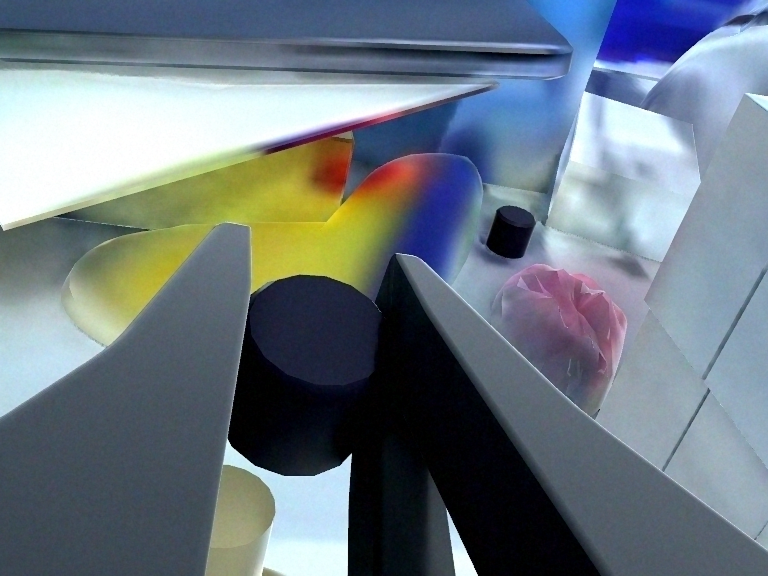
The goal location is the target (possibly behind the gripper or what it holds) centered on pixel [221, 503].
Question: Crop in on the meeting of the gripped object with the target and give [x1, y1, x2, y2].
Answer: [10, 126, 460, 576]
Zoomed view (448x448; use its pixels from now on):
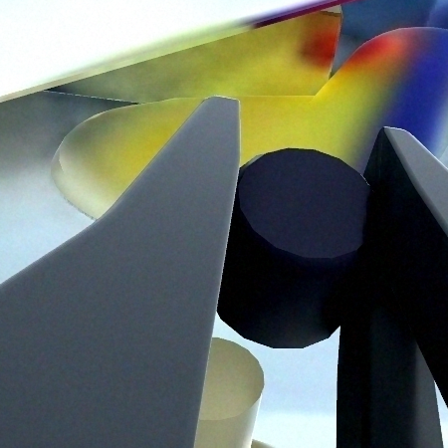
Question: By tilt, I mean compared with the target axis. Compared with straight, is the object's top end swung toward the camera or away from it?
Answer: The top end is swung toward the camera.
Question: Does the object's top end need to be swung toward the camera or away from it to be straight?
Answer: The top end needs to be swung away from the camera.
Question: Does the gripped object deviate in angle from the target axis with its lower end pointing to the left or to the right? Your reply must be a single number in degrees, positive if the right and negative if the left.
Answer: -4
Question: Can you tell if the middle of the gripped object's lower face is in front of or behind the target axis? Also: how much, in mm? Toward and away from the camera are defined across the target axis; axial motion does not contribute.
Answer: 3.6 mm behind
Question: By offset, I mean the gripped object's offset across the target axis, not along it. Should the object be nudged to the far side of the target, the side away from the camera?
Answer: No
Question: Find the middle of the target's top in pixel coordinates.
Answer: [210, 376]
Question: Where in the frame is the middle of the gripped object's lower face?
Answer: [279, 287]
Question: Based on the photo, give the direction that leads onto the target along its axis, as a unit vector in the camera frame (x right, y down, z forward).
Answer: [-0.22, 0.82, 0.53]
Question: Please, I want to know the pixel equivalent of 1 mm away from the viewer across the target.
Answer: 7.3
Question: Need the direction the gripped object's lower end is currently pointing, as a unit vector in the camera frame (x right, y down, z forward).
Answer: [-0.27, 0.67, 0.69]
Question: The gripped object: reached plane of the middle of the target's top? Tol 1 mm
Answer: No
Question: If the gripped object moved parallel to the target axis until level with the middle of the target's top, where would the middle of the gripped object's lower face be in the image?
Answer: [263, 359]
